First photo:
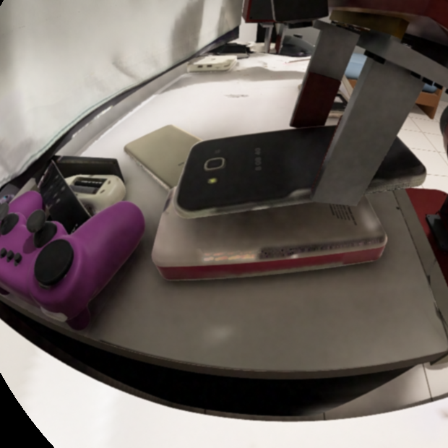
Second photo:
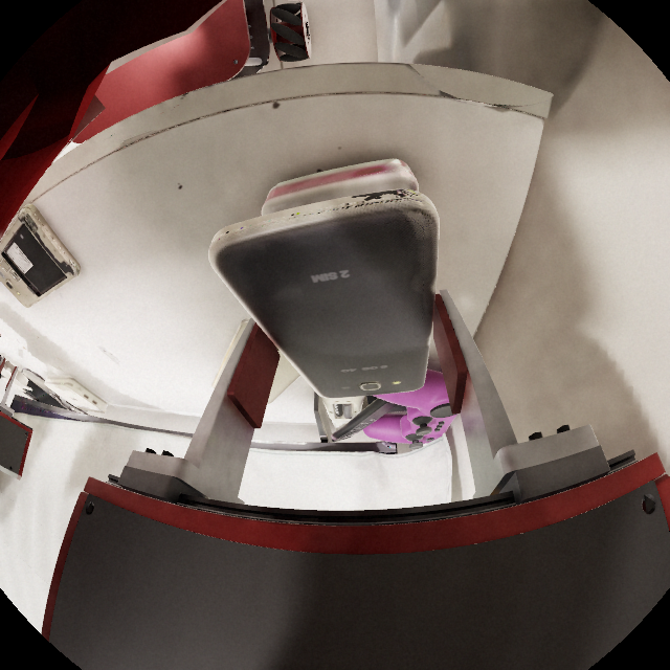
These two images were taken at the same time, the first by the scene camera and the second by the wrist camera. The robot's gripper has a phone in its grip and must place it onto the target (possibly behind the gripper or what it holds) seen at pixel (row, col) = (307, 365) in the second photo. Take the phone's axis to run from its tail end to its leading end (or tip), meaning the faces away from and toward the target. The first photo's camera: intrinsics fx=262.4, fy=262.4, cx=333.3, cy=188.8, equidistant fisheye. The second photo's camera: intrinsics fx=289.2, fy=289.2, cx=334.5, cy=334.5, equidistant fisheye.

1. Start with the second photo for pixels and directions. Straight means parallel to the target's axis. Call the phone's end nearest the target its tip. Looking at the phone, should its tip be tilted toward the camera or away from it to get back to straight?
away
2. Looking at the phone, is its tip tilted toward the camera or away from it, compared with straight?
toward
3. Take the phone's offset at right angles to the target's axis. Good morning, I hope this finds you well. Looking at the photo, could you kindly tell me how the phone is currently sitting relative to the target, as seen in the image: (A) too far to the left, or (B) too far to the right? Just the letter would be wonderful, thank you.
A
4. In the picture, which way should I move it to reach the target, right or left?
right
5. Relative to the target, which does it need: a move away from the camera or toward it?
away
